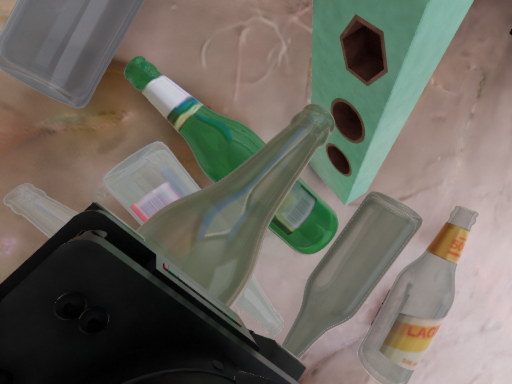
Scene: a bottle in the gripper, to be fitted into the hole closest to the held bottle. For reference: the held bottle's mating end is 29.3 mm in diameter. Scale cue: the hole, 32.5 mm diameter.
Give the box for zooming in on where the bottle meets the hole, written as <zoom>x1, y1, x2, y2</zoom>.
<zoom>200, 0, 430, 230</zoom>
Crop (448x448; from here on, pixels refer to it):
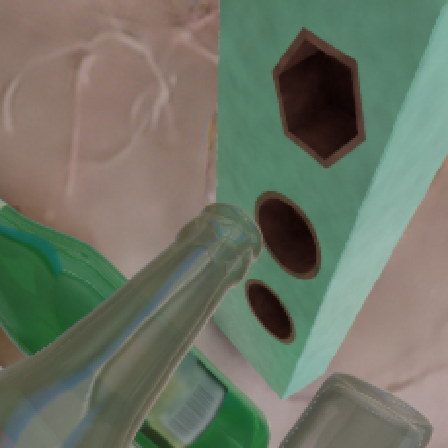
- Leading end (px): (234, 229)
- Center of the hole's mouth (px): (285, 236)
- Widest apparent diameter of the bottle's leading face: 71 px
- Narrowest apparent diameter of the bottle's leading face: 42 px
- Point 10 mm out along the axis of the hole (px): (264, 250)
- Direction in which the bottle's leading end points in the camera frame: [0.65, -0.73, 0.20]
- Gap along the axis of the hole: 19.1 mm
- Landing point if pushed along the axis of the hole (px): (276, 202)
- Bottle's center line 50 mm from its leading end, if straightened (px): (120, 301)
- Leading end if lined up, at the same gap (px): (245, 262)
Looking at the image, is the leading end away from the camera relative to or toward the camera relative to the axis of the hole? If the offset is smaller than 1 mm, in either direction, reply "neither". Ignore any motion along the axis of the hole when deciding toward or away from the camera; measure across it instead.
Toward
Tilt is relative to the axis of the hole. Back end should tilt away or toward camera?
away
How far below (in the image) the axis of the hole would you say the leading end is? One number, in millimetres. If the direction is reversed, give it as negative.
-12.8
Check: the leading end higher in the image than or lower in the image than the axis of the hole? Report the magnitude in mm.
Higher, 12.8 mm
